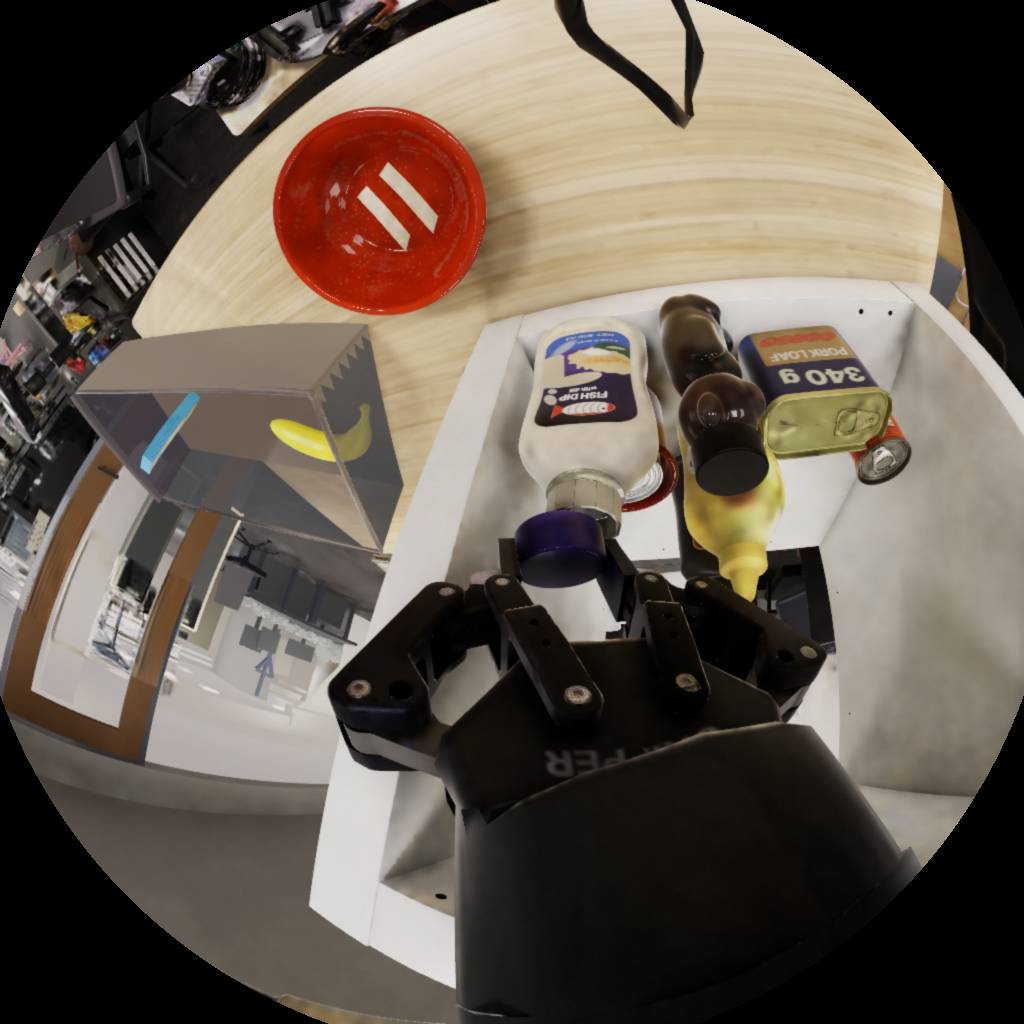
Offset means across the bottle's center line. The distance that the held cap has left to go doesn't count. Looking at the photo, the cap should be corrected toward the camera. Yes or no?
No
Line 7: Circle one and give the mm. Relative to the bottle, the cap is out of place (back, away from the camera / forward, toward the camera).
Forward, toward the camera, 2.8 mm
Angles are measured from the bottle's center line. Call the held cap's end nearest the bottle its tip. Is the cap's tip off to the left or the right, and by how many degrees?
The left, 11°
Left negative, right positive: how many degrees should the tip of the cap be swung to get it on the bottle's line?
11°
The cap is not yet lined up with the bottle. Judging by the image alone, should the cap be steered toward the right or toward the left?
Toward the right
